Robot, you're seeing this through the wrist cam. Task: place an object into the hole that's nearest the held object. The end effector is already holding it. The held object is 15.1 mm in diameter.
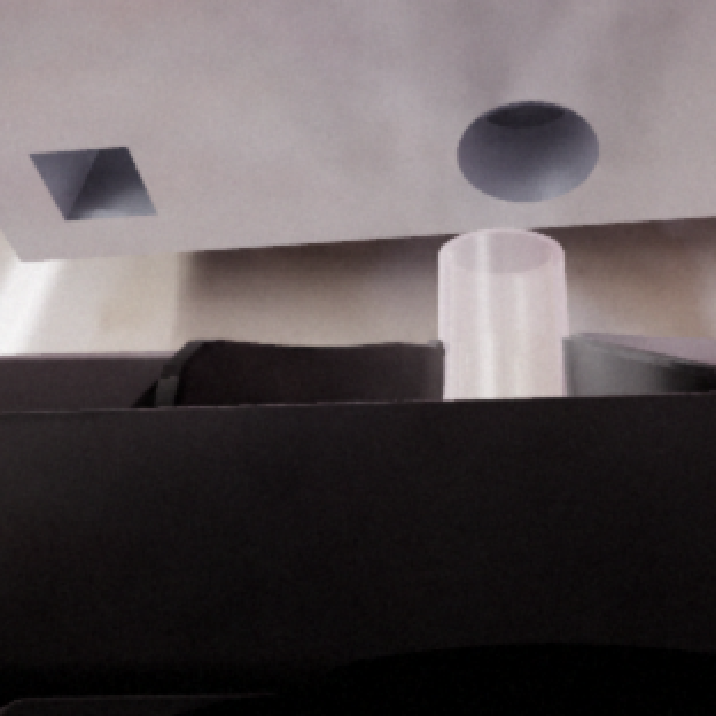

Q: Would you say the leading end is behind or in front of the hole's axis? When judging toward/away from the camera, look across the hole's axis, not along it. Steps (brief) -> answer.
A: Leading end at (501, 254), hole at (528, 154)
Gap along the axis ≈ 5.1 mm
Pushed straight in, it lands at (499, 221)
Its miss has a component of 65.2 px away from the viewer
Scale that way ≈ 5.63 px/mm
Offset = 65.2 / 5.63 = 11.6 mm
Final answer: Behind

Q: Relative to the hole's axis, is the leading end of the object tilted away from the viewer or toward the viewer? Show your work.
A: If it were straight, the object would be seen about 52° from end-on
It's seen about 68° from end-on
Its back end leans 68 - 52 = 16° away from the viewer, so its leading end points toward the viewer
Final answer: Toward

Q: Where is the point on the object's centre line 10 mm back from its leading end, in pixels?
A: (503, 338)

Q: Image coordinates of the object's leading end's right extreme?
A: (563, 252)

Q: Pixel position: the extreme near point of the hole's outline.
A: (525, 101)

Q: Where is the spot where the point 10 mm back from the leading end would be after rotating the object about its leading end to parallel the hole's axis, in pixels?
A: (504, 327)

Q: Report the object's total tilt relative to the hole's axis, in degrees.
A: 16°
